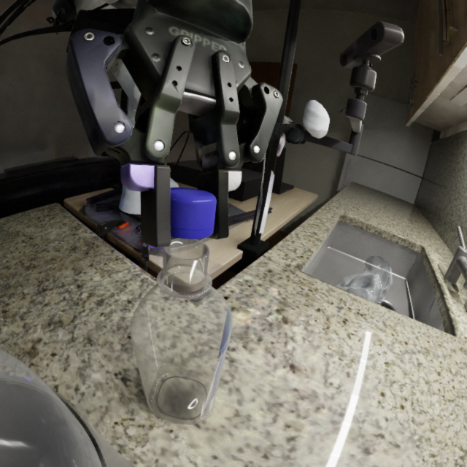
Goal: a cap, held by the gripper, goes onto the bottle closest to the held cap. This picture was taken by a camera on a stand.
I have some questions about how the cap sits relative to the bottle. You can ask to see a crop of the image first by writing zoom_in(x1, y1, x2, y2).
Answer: zoom_in(120, 160, 220, 260)
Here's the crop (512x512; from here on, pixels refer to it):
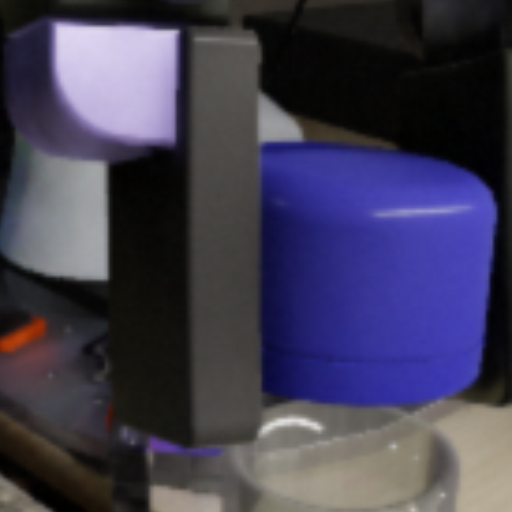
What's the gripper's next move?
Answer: Tilt the cap's rear end 7 degrees toward the viewer, pivoting on its lower end. Move the cap 1.6 mm to the right and 1.6 mm toward the viewer. Then slide it straight on.
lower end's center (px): [334, 354]
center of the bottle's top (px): [342, 453]
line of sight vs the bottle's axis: 60 degrees
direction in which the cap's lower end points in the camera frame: [-0.16, 0.94, 0.31]
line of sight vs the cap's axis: 72 degrees
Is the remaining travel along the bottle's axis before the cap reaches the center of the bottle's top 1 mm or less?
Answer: no
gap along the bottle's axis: 10.7 mm
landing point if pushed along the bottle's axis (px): [327, 445]
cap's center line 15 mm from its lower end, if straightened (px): [345, 215]
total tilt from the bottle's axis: 7 degrees
